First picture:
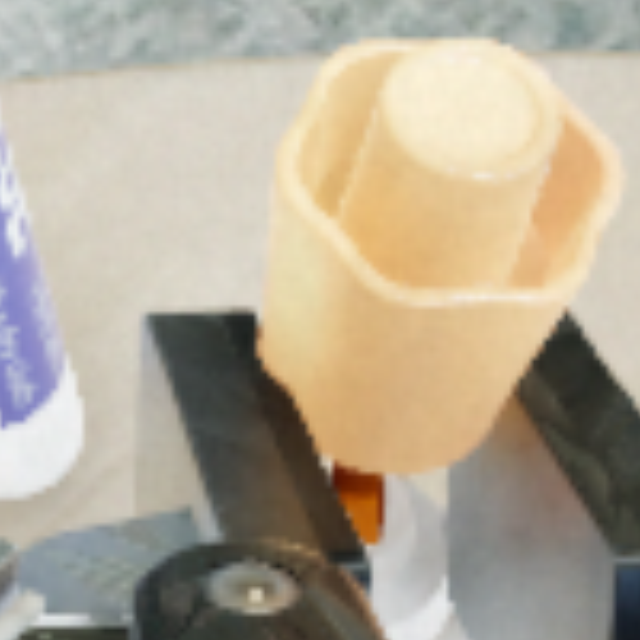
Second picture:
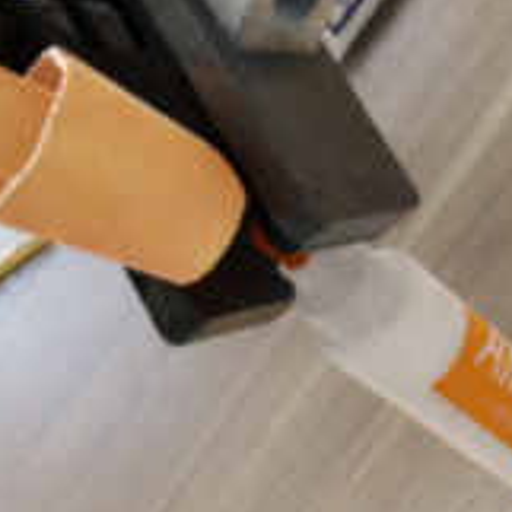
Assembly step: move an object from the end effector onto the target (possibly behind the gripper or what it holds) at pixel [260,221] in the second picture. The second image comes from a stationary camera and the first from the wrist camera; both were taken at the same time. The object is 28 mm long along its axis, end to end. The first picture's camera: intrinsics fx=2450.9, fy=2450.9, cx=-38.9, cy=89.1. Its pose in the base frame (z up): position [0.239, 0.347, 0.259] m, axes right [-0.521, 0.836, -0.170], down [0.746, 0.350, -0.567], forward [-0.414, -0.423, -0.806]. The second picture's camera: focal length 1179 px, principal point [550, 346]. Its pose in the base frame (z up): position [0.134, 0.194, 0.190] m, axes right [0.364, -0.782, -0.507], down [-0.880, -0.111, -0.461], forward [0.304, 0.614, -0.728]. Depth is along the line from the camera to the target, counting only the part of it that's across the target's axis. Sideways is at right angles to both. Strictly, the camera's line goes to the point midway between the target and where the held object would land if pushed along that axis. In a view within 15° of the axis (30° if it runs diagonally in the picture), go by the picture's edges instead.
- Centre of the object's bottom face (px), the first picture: [379, 367]
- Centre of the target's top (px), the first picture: [356, 465]
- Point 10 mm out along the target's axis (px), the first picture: [349, 394]
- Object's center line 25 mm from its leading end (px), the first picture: [459, 141]
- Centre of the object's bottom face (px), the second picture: [207, 222]
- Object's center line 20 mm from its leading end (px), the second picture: [41, 141]
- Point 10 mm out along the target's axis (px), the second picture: [200, 174]
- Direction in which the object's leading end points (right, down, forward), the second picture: [0.67, 0.35, 0.65]
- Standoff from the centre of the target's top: 0.0064 m
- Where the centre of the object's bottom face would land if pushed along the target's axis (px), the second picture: [246, 251]
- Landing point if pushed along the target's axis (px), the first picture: [382, 413]
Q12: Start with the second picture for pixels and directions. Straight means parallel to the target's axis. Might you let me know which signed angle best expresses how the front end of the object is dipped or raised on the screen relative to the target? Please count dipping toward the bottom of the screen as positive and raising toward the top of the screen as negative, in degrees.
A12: -10°
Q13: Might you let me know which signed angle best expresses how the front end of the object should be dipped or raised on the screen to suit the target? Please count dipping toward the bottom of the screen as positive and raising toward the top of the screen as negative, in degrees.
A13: +10°
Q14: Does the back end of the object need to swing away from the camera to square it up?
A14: No
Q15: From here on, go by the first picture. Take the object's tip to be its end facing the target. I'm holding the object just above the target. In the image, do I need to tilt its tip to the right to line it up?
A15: Yes
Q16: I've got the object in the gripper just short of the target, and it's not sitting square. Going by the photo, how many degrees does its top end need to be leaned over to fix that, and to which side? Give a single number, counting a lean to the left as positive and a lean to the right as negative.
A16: 12°
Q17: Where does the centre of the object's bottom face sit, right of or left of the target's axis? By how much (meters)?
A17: Right, 0.0020 m
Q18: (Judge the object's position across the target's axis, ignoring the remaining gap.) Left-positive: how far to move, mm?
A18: 2.0 mm
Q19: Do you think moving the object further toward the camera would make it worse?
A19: No
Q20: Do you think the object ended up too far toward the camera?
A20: No
